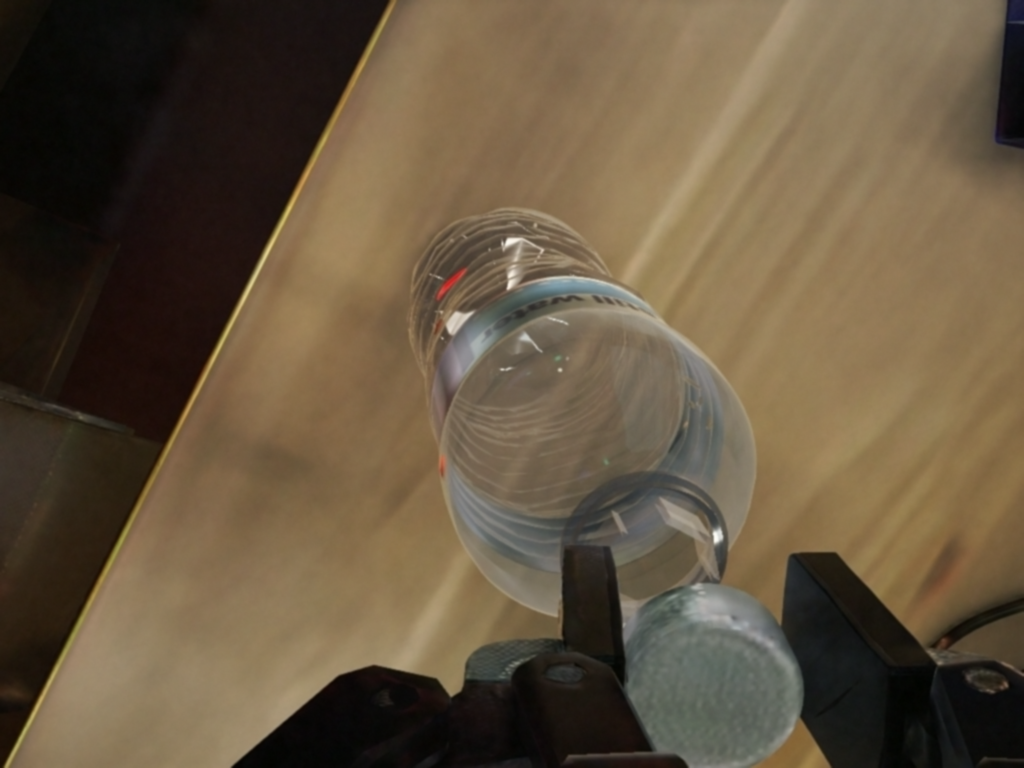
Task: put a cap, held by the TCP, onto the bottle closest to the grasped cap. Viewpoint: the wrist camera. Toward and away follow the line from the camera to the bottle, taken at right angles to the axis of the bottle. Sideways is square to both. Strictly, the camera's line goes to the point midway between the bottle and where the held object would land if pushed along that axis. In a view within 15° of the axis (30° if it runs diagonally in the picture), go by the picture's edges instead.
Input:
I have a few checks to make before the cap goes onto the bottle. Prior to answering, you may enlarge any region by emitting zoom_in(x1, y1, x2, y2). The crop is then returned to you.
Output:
zoom_in(530, 418, 880, 768)
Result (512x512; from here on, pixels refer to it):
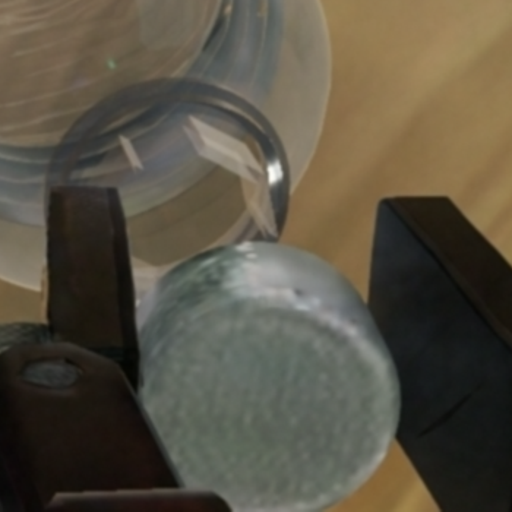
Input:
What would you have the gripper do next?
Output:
Swing the cap's rear end 5.7° to the right, pivoting on its leading end. Shift the cap 3.0 mm toward the viewer. Then slide it straight on.
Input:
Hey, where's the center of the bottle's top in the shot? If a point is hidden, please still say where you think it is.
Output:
(187, 231)
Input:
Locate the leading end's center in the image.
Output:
(248, 355)
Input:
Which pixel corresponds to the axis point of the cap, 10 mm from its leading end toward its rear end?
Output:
(268, 416)
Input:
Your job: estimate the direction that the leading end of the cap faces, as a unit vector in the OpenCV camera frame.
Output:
[-0.03, -0.35, 0.94]
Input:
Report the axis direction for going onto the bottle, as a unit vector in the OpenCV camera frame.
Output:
[-0.13, -0.32, 0.94]
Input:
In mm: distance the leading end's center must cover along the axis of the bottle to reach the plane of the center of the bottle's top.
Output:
20.9 mm
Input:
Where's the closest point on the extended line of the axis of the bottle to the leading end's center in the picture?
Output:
(239, 332)
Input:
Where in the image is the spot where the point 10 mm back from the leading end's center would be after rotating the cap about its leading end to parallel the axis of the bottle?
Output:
(278, 414)
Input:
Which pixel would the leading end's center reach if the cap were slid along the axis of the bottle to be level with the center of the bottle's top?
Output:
(195, 252)
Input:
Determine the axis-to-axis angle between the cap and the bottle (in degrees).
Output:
5.9
